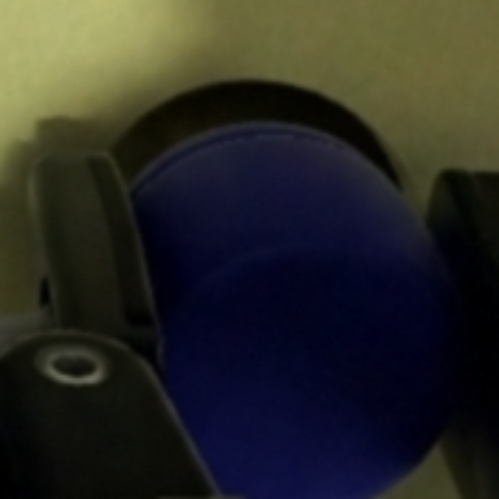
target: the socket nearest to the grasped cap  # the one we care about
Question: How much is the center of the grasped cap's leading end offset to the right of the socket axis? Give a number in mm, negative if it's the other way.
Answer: 0
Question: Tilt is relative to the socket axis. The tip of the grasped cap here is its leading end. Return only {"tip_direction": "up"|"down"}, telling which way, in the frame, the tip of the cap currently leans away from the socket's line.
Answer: {"tip_direction": "up"}
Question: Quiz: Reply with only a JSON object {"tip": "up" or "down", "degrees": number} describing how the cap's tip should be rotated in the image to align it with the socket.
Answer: {"tip": "down", "degrees": 17}
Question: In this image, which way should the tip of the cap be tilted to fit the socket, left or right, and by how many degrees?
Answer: Right, 7 degrees
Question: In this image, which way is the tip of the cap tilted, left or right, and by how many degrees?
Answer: Left, 7 degrees
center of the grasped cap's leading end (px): (251, 260)
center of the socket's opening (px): (250, 254)
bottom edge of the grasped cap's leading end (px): (242, 398)
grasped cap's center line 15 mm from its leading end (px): (281, 335)
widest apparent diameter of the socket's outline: 356 px
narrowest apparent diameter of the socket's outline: 347 px
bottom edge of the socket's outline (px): (249, 429)
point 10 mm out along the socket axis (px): (255, 270)
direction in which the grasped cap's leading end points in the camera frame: [-0.02, -0.31, 0.95]
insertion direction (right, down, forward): [0.11, -0.02, 0.99]
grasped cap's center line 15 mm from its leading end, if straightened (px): (259, 286)
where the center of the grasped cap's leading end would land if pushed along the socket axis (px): (248, 253)
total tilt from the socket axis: 19 degrees
